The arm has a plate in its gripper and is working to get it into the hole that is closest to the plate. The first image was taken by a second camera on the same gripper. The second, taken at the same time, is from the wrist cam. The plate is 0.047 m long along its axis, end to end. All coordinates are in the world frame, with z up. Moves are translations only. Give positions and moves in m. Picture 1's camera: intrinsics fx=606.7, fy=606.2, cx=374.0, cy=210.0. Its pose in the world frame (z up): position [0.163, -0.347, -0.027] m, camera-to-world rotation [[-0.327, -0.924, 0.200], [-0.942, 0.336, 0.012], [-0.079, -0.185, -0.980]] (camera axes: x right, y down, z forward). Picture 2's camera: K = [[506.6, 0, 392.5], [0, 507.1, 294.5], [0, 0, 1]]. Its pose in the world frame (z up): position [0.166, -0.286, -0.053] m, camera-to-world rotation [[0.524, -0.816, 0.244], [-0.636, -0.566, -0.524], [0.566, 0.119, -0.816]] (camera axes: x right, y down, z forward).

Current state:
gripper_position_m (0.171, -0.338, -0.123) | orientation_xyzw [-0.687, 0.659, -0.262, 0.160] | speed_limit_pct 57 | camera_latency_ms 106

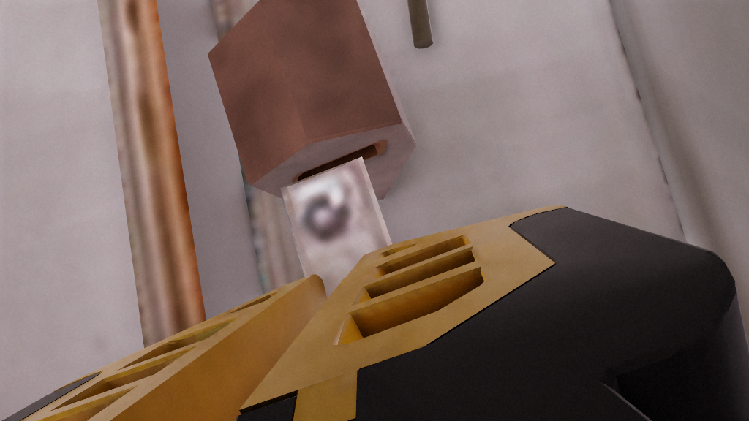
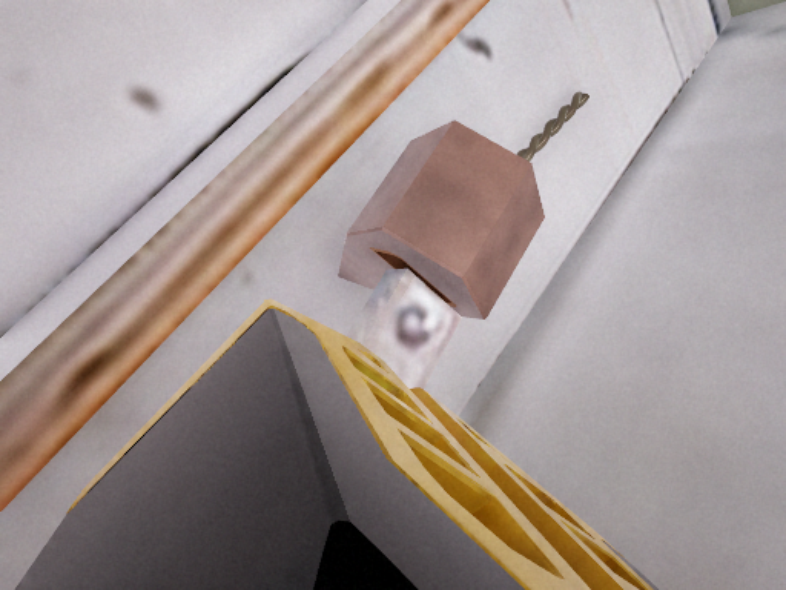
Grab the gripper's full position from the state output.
(0.171, -0.338, -0.123)
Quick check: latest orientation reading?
[-0.687, 0.659, -0.262, 0.160]
